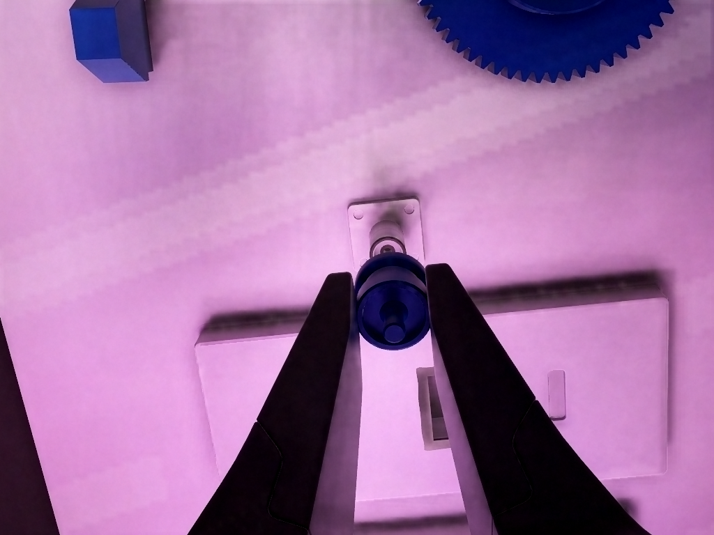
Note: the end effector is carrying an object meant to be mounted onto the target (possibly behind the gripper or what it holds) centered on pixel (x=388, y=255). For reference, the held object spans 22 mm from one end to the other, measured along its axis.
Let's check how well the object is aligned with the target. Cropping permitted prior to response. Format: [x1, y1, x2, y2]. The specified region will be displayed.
[300, 170, 490, 360]
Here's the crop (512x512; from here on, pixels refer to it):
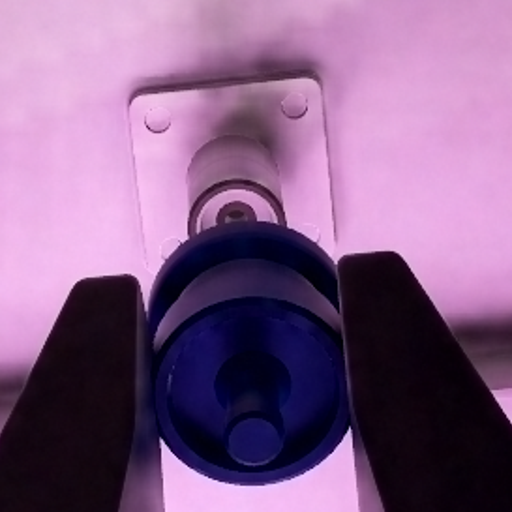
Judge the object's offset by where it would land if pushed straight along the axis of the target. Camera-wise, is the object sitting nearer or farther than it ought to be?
nearer
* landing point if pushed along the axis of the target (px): [239, 205]
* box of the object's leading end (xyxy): [147, 217, 350, 403]
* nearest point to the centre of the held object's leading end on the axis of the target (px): [246, 339]
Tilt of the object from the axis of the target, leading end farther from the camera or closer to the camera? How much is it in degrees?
closer, 1 deg
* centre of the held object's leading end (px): [248, 312]
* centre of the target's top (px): [237, 228]
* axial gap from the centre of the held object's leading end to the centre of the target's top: 26.6 mm
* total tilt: 2 deg
